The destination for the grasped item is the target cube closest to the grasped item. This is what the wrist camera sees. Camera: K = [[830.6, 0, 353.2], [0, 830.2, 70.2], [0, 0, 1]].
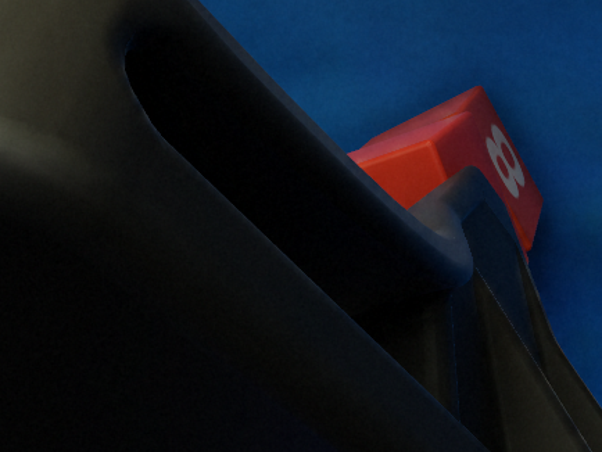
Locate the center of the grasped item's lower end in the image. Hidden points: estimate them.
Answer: x=427, y=209
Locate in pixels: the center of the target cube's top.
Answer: x=427, y=212
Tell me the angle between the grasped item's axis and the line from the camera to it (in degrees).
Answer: 21°
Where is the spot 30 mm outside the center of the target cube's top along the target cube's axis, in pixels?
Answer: x=387, y=274
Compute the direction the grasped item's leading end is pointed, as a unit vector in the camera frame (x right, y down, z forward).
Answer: [0.34, -0.10, 0.94]
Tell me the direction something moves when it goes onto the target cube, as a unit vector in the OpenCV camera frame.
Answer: [0.29, -0.17, 0.94]
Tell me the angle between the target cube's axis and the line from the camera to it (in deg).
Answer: 23°
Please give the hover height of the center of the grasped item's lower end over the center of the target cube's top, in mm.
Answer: 4.6 mm
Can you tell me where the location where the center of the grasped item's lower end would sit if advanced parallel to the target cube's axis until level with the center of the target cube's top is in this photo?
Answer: x=432, y=201
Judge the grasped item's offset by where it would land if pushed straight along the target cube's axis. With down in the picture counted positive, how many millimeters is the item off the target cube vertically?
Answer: -2.3 mm
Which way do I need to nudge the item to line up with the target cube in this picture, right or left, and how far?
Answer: Left, 1.0 mm
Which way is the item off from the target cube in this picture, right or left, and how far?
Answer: Right, 1.0 mm
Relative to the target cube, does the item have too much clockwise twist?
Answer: Yes.
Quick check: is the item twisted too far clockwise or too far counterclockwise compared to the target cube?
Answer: clockwise
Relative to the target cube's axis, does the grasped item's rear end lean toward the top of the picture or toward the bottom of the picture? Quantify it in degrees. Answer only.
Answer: Up, 4°
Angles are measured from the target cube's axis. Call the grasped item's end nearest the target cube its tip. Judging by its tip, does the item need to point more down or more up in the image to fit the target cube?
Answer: up
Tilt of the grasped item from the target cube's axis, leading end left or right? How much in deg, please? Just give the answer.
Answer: Right, 3°
